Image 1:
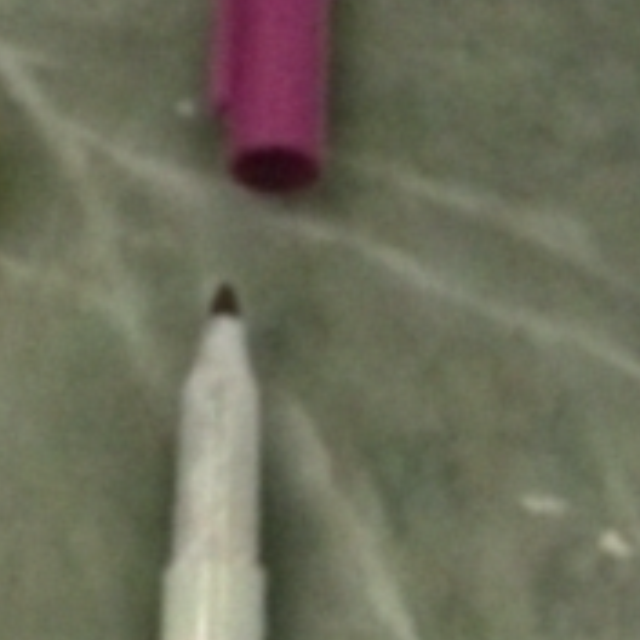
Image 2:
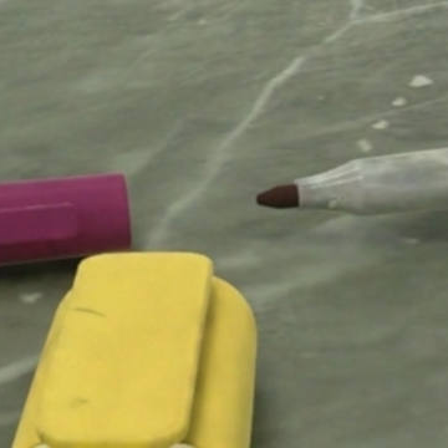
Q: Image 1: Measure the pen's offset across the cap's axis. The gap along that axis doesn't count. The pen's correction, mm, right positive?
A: 5 mm
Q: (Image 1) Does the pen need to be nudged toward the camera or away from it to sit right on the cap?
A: Away from it
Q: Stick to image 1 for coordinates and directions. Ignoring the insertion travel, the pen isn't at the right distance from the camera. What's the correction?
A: Move it farther from the camera.
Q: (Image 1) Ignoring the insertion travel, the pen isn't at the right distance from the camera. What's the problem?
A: It's too close to the camera.
